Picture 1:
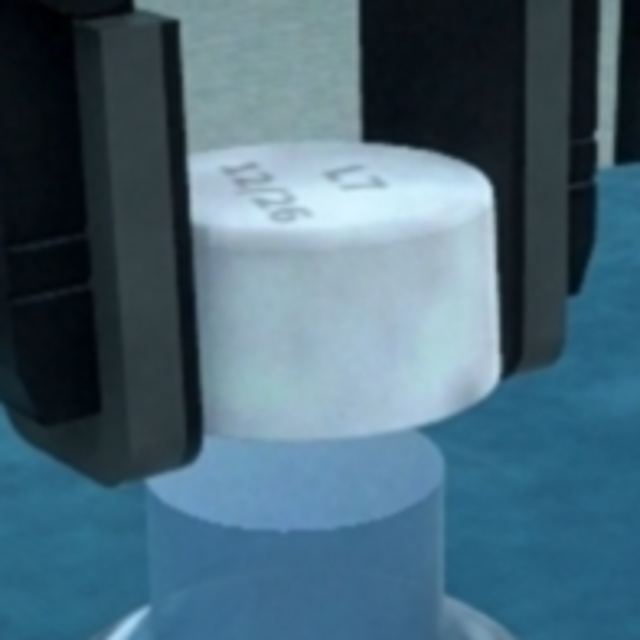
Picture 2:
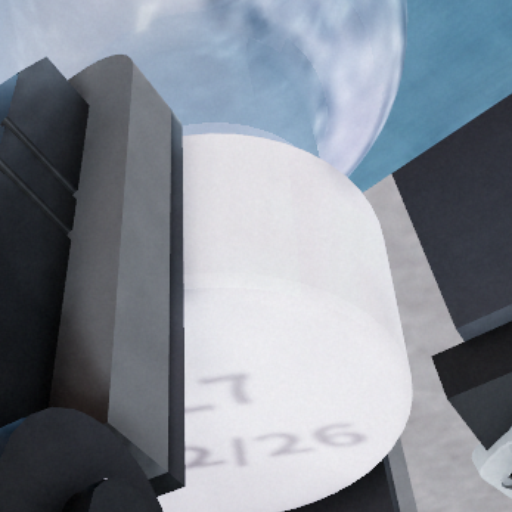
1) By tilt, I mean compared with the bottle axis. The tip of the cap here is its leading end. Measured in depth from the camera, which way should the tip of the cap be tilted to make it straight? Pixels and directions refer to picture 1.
Away from the camera
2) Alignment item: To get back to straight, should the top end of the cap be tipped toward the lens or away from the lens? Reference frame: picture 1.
The top end should be tipped 3° toward the lens.
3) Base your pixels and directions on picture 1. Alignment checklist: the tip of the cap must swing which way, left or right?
left
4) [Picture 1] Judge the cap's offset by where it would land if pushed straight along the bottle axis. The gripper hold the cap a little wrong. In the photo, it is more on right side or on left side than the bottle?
Right side
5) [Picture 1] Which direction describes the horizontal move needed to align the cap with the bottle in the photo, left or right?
Left
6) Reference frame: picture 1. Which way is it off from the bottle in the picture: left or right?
Right
